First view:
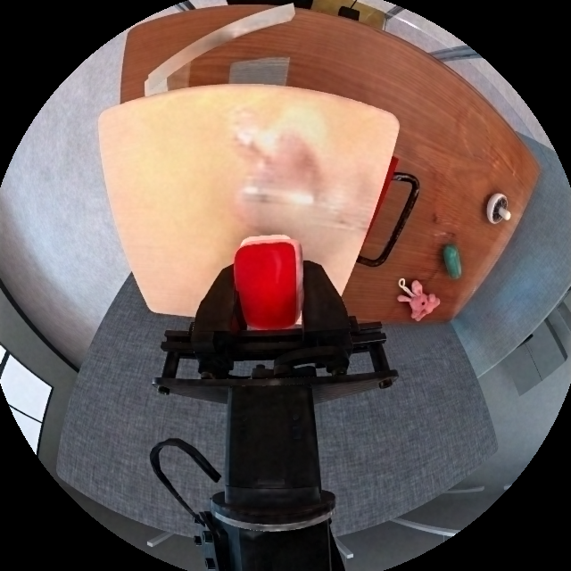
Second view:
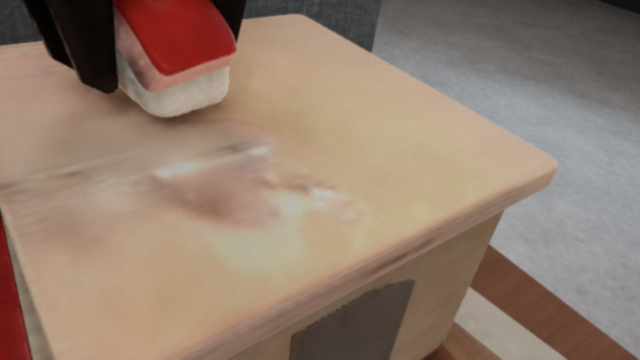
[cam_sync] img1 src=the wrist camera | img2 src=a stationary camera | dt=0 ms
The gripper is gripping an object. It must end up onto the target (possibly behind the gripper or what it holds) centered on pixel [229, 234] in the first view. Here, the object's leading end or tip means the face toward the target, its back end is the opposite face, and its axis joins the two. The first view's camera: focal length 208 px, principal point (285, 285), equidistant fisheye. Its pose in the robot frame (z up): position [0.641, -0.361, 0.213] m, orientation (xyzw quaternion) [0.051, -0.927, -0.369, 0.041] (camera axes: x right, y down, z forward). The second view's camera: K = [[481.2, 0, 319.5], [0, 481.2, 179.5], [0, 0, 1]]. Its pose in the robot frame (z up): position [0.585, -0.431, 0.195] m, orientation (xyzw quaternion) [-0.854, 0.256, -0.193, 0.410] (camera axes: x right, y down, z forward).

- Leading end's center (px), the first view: (269, 271)
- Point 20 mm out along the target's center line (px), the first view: (222, 256)
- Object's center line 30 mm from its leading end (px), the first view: (268, 308)
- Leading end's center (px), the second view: (156, 77)
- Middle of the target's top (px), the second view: (247, 105)
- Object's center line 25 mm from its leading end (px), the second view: (153, 3)
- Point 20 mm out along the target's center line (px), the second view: (248, 49)
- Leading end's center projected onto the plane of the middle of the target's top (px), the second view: (157, 94)
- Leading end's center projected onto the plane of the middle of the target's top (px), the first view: (270, 264)
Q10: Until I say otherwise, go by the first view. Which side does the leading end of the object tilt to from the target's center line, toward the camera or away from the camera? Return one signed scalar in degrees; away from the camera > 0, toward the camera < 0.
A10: +5
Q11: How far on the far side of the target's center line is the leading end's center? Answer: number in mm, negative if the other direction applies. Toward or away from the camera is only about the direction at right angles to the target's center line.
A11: +16
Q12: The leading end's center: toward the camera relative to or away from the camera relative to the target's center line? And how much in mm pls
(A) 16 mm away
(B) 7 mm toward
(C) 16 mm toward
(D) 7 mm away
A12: A
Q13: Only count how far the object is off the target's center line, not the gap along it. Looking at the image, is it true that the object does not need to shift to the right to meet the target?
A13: Yes
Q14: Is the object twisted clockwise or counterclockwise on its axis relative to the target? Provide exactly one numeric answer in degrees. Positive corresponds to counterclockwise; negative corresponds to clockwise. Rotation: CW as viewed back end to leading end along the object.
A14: +9
